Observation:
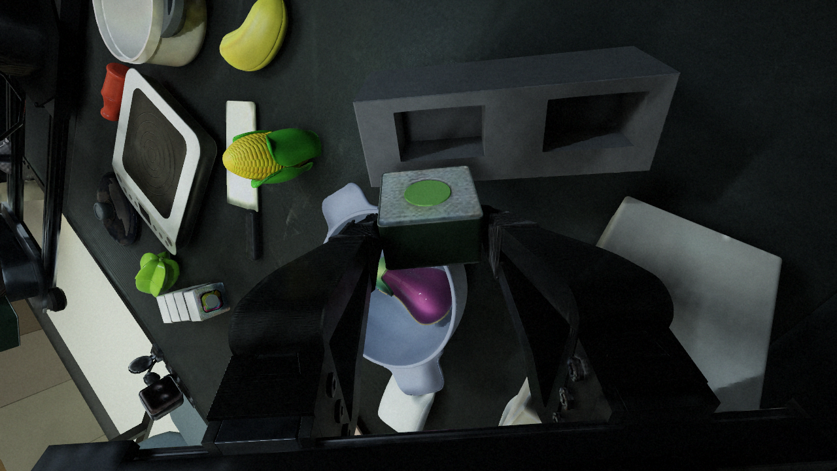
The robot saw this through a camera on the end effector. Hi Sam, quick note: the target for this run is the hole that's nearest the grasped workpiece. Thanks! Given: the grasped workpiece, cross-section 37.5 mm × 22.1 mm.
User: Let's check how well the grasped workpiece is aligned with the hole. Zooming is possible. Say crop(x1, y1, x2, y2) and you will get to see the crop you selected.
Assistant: crop(350, 40, 550, 240)
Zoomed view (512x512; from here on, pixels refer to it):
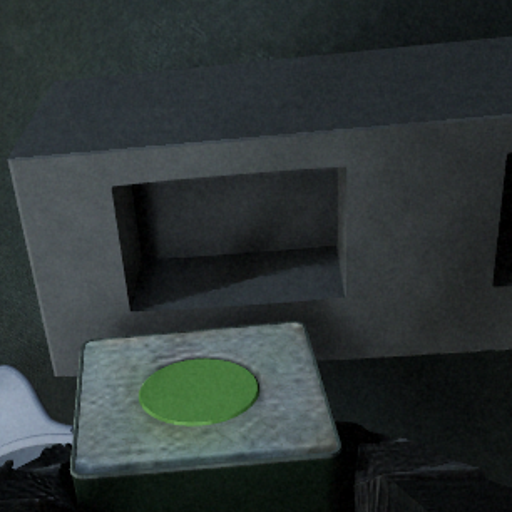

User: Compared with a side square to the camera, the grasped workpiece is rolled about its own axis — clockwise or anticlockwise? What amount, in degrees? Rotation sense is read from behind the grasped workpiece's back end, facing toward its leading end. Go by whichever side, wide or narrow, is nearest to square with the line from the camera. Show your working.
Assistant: Across its leading end, its midline runs from [90, 393] to [303, 374]
Square to the camera, that would run from [90, 395] to [303, 372]
So it's rolled about 1° clockwise
Final answer: Clockwise, 1 degree

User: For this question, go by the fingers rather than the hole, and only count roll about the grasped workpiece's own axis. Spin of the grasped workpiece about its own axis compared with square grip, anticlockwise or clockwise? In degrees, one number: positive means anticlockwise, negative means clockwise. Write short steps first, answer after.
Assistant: Across its leading end, its midline runs from [90, 393] to [303, 374]
Square in the fingers, that would run from [89, 388] to [303, 379]
So it's rolled about 3° anticlockwise
Final answer: 3

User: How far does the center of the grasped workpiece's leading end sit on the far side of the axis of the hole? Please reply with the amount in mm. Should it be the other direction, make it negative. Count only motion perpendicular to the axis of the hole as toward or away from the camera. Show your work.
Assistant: Leading end at [196, 384], hole at [232, 243]
Gap along the axis ≈ 16.8 mm
Pushed straight in, it lands at [201, 337]
Its miss has a component of 95.4 px further from the camera
Scale that way ≈ 5.07 px/mm
Offset = 95.4 / 5.07 = 18.8 mm
Final answer: 18.8

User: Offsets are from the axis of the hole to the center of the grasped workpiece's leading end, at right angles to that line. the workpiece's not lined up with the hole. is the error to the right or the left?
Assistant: to the left

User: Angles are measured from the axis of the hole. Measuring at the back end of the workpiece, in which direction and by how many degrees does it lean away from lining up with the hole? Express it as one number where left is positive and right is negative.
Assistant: -6°

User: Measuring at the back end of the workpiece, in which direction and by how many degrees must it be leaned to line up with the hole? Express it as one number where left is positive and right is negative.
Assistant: +6°

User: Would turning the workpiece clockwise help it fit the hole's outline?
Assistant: No.

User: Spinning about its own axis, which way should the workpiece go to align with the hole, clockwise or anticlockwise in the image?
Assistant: It should go anticlockwise.

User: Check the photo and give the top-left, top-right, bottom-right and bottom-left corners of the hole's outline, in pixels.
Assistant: [110, 185], [346, 165], [346, 298], [130, 313]

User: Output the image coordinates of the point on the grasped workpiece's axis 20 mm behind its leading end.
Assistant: [203, 451]

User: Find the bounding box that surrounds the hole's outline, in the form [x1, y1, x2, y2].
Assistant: [110, 165, 346, 313]

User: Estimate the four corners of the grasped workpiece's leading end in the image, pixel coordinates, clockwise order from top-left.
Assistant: [81, 339], [303, 318], [303, 425], [98, 444]

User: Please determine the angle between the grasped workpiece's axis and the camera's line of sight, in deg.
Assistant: 32 degrees

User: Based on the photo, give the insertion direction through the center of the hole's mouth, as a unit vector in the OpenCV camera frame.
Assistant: [0.07, -0.62, 0.78]

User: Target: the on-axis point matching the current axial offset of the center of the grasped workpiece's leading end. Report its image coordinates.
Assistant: [230, 286]

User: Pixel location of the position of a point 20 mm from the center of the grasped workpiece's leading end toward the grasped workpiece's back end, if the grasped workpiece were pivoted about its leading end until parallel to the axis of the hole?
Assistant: [190, 451]

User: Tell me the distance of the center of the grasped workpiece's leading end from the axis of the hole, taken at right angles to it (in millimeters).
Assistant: 19.3 mm
